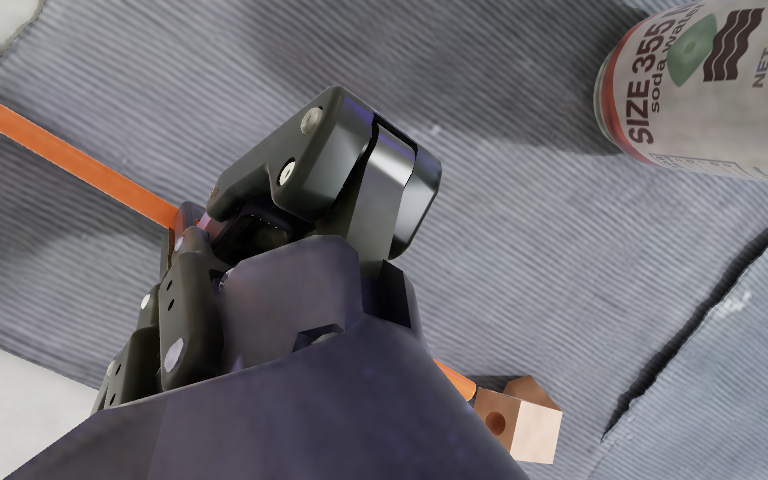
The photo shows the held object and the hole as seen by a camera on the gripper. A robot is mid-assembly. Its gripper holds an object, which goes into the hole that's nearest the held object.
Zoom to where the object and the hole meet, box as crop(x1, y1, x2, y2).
crop(420, 340, 540, 460)
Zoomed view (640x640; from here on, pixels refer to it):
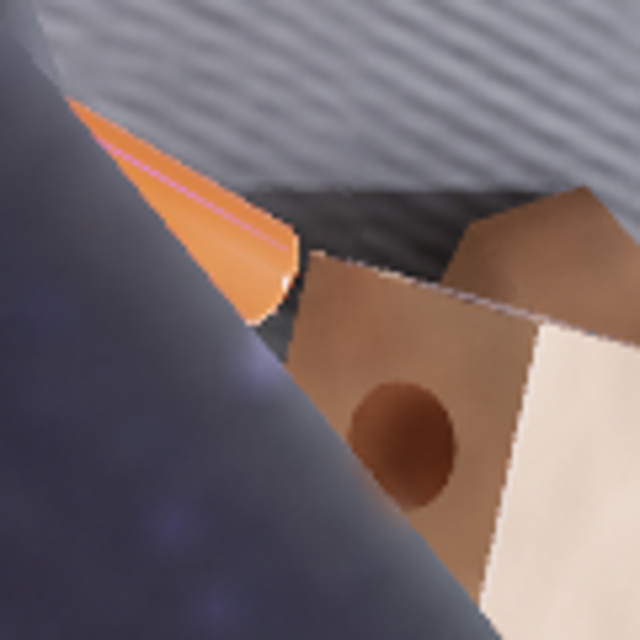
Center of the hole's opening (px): [401, 444]
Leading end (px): [266, 275]
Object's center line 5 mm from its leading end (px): [213, 244]
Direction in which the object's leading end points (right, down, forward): [0.83, 0.52, 0.19]
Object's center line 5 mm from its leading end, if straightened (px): [229, 265]
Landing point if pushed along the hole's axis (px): [371, 303]

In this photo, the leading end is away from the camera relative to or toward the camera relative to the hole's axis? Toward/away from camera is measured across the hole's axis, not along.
Away

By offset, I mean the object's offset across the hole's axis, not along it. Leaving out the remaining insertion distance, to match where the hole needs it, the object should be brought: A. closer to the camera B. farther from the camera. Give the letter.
A

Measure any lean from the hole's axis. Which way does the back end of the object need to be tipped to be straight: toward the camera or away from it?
The back end needs to be tipped toward the camera.

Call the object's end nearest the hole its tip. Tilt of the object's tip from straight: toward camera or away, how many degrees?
Toward, 27°

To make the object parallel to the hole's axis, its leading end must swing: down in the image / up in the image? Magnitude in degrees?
Up, 15°

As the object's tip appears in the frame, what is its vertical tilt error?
Tip tilted down
